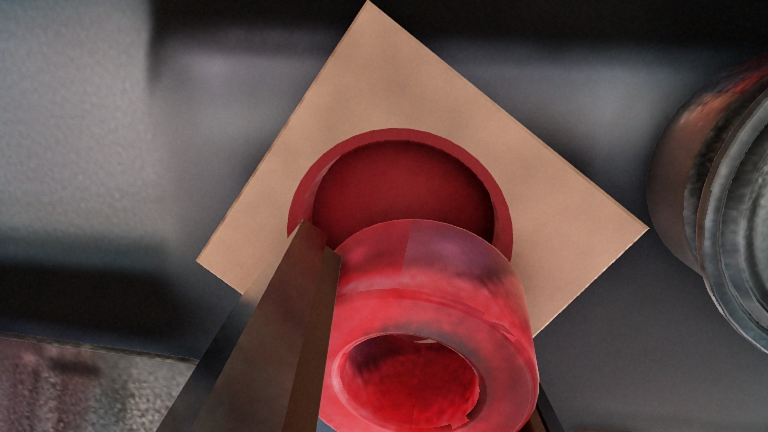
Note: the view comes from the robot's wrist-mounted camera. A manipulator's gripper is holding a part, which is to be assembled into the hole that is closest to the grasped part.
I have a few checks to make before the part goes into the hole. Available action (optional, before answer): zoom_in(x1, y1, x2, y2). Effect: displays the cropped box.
zoom_in(190, 12, 610, 432)
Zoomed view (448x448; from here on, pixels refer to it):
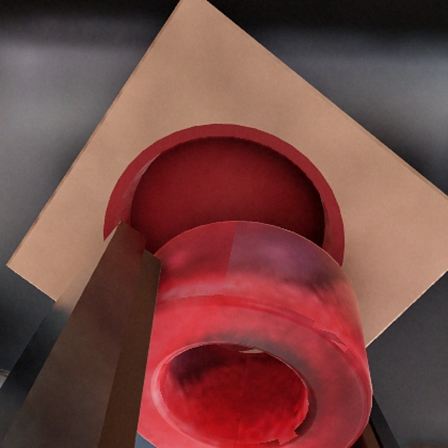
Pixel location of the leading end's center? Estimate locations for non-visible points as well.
(244, 310)
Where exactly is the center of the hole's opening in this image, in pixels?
(220, 246)
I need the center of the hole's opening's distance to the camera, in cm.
7.3 cm
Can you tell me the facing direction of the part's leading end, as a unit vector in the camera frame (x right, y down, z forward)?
[0.16, -0.51, 0.84]
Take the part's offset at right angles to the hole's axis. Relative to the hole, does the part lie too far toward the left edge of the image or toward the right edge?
It lies too far toward the right edge.
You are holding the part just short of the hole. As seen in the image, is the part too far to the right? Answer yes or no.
Yes
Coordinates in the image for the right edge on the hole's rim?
(330, 264)
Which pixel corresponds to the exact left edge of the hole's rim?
(114, 228)
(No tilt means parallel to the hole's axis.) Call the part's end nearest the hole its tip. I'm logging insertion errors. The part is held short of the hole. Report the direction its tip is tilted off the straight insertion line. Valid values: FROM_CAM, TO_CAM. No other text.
TO_CAM
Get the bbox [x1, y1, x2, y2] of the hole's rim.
[114, 136, 331, 341]
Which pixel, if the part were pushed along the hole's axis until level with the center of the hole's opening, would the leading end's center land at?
(246, 286)
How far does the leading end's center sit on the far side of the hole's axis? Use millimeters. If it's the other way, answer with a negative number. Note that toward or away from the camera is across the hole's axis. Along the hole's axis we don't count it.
6
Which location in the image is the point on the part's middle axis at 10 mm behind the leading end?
(237, 365)
